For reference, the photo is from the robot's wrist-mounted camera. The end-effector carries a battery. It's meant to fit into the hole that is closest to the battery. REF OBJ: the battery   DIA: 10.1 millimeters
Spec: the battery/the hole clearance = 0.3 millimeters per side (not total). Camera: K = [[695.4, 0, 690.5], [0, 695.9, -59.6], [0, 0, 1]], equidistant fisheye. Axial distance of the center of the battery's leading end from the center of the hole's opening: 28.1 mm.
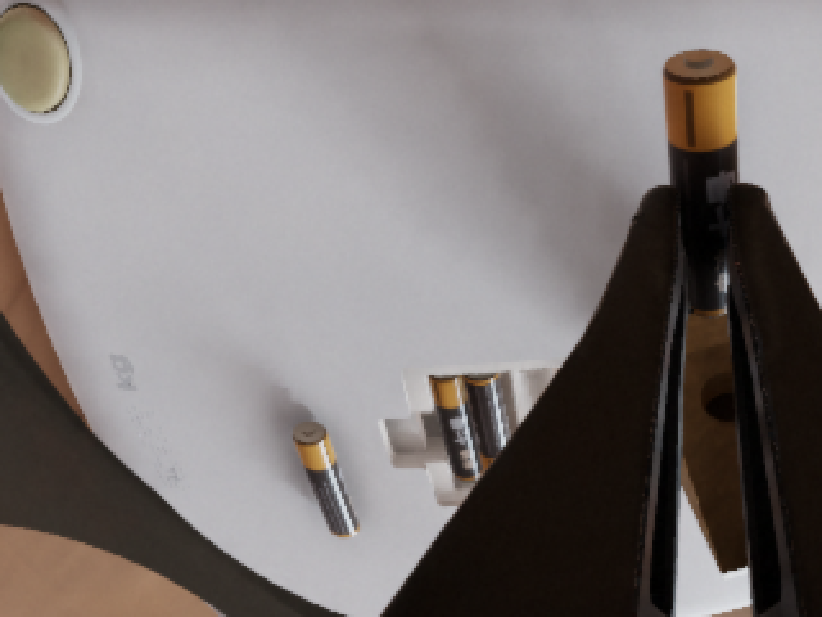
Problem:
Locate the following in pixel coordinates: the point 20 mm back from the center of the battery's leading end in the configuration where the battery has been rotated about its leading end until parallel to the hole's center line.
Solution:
(705, 238)
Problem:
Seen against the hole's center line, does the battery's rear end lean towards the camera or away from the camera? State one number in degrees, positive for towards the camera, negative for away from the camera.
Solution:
-20
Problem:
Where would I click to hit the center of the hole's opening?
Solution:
(728, 396)
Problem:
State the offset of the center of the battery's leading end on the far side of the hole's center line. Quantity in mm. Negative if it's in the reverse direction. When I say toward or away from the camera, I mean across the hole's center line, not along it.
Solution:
8.5
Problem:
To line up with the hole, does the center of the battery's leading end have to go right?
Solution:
Yes
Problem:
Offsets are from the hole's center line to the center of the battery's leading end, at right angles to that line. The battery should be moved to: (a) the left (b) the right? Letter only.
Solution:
b
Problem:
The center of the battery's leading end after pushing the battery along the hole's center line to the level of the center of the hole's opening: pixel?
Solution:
(715, 358)
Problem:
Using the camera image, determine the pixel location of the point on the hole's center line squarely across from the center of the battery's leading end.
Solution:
(726, 343)
